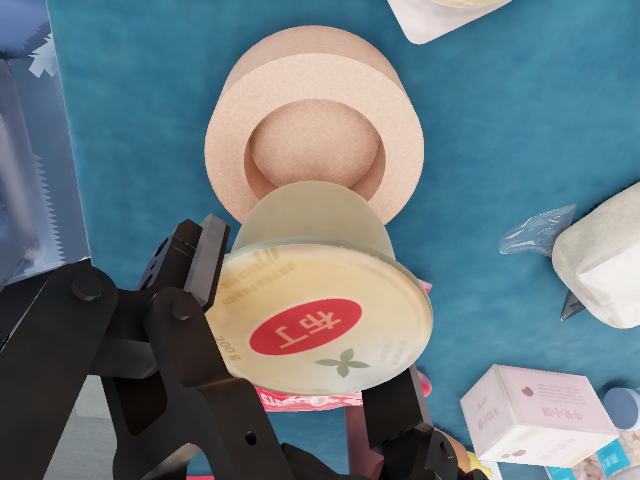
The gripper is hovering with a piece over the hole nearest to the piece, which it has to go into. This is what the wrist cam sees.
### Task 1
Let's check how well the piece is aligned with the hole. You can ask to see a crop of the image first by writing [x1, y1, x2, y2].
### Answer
[160, 50, 490, 380]
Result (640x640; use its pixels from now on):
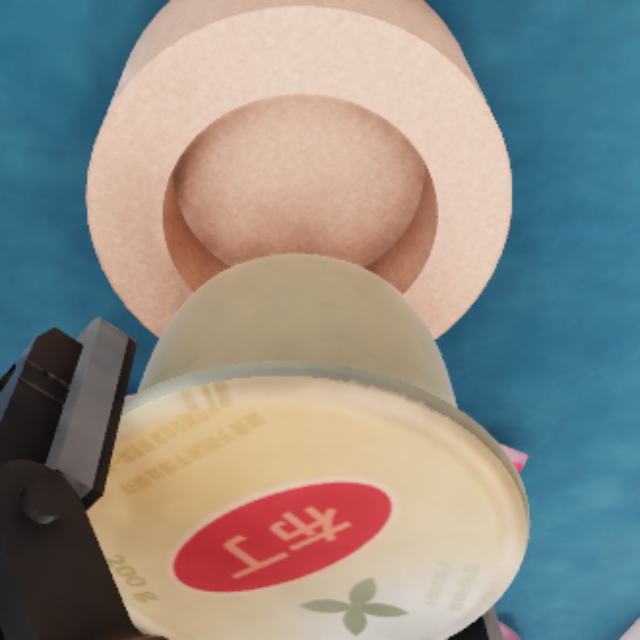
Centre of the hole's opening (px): [300, 228]
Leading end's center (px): [299, 357]
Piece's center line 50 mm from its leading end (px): [290, 552]
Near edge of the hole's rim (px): [296, 93]
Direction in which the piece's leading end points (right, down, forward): [0.02, -0.65, 0.76]
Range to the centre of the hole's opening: 19.0 cm
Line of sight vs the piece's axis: 40°
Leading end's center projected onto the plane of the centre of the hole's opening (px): [297, 272]

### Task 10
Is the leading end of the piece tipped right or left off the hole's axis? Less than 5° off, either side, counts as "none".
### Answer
none

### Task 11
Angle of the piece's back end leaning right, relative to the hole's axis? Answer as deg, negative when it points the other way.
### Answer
-3

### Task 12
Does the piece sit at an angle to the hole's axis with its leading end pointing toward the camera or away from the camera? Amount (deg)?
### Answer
0°

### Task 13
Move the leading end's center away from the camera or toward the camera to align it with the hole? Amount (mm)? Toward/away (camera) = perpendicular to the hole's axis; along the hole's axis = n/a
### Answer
Toward, 12.3 mm
